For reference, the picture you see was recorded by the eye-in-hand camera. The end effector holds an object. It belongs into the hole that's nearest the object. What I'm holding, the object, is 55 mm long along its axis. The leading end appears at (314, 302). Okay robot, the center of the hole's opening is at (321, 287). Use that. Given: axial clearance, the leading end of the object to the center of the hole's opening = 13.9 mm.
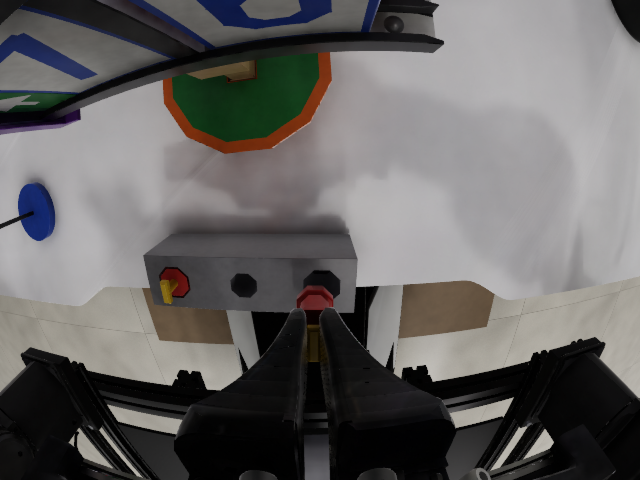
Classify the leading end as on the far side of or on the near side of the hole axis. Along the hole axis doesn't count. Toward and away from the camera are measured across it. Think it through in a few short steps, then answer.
Leading end at (314, 302), hole at (321, 287)
Gap along the axis ≈ 13.9 mm
Pushed straight in, it lands at (315, 289)
Its miss has a component of 2.6 px to the far side
Scale that way ≈ 1.51 px/mm
Offset = 2.6 / 1.51 = 1.7 mm
So: far side
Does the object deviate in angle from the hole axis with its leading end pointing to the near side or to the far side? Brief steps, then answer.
If it were straight, the object would be seen about 31° from end-on
It's seen about 18° from end-on
Its rear end leans 31 - 18 = 13° to the near side, so its leading end points to the far side
So: far side
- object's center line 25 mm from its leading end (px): (314, 318)
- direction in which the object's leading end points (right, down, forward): [-0.01, -0.11, 0.99]
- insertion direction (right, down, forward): [-0.01, -0.33, 0.94]
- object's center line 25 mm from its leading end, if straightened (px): (314, 329)
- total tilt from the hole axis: 13°
